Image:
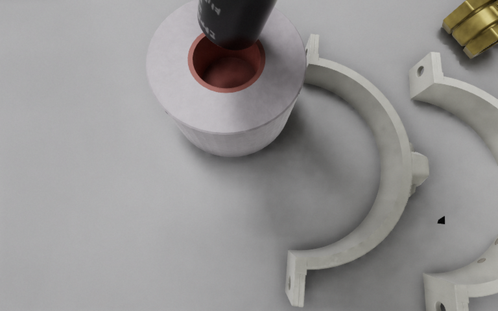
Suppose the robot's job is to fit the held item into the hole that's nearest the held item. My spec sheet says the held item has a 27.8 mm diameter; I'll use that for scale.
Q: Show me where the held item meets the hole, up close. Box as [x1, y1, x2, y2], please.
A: [160, 0, 310, 150]
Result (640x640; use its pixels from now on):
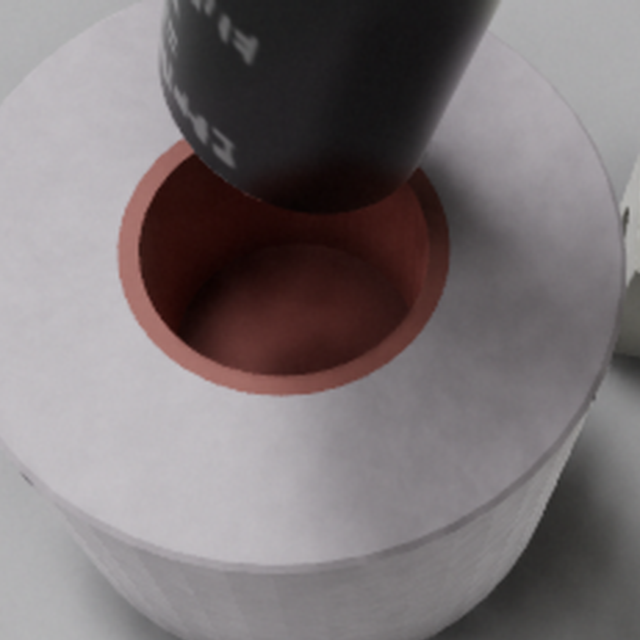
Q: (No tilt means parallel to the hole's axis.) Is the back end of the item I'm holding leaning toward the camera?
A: Yes.
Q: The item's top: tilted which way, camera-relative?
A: Toward the camera.
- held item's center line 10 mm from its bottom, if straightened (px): (289, 9)
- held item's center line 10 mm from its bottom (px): (320, 19)
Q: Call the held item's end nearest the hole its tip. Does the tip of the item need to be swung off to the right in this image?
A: Yes.
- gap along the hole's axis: 10.9 mm
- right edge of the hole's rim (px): (428, 233)
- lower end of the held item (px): (297, 95)
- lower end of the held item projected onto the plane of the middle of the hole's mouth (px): (304, 172)
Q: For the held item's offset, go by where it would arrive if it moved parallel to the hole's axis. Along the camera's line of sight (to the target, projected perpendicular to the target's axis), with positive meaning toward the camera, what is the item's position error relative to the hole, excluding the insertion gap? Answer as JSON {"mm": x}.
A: {"mm": -9.2}
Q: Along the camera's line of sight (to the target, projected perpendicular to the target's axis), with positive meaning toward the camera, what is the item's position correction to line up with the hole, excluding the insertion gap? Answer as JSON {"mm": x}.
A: {"mm": 9.2}
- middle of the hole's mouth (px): (284, 245)
